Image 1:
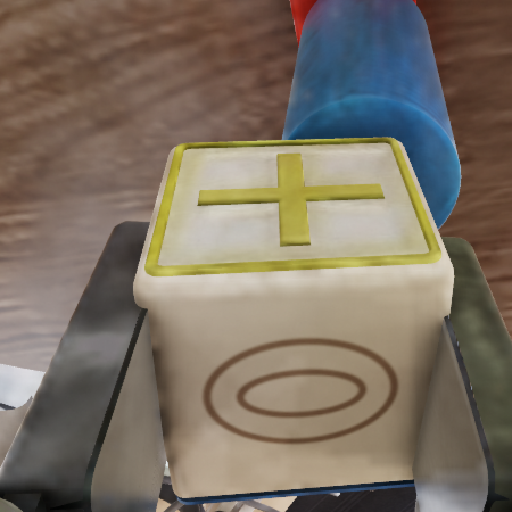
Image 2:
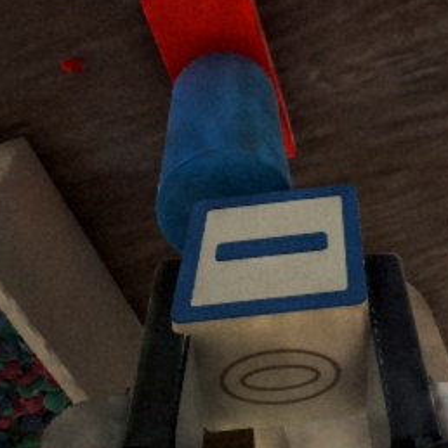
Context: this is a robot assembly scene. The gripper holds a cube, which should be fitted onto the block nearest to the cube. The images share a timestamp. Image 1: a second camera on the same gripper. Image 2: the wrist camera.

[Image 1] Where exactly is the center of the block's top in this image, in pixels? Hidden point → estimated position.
(369, 187)
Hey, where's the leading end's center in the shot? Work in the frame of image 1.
(292, 240)
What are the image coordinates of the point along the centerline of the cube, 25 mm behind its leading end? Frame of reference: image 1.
(292, 359)
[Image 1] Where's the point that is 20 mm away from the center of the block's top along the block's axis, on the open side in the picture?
(371, 267)
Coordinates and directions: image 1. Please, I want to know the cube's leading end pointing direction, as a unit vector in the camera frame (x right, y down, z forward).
[-0.11, -0.53, 0.84]
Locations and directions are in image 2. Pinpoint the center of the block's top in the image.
(226, 213)
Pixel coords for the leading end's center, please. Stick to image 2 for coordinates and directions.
(283, 252)
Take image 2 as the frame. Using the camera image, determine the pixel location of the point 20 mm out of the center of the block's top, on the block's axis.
(227, 271)
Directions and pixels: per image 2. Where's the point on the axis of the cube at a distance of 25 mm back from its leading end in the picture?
(285, 355)
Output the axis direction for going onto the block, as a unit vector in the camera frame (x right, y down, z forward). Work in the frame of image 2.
[-0.10, -0.54, 0.83]
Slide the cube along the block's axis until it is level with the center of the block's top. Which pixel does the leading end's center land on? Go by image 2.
(277, 210)
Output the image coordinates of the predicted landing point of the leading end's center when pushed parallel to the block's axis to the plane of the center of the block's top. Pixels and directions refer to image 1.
(299, 180)
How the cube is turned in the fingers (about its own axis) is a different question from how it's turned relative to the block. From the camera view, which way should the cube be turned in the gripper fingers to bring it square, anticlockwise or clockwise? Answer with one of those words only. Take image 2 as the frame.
clockwise
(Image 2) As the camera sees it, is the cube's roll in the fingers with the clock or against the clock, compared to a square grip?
against the clock
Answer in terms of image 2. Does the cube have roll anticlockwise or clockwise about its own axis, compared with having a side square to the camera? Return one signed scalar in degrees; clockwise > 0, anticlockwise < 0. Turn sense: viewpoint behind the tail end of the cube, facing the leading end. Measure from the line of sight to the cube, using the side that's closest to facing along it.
-5
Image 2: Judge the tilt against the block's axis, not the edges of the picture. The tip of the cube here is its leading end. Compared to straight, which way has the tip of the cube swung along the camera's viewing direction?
Toward the camera
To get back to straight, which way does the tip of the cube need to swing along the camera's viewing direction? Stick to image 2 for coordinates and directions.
Away from the camera
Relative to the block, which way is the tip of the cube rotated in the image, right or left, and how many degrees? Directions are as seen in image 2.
Right, 4 degrees
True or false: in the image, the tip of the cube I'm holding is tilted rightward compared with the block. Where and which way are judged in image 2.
True
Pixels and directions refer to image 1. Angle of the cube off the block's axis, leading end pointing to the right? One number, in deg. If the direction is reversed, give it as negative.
-4
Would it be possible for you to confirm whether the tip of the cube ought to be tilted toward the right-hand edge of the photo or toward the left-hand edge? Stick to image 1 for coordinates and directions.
It ought to be tilted toward the right-hand edge.
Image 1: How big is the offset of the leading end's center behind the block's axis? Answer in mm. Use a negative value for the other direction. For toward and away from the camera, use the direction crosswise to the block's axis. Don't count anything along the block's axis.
-0.5
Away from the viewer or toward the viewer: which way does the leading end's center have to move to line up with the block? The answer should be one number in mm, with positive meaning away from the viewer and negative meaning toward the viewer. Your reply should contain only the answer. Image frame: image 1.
0.5
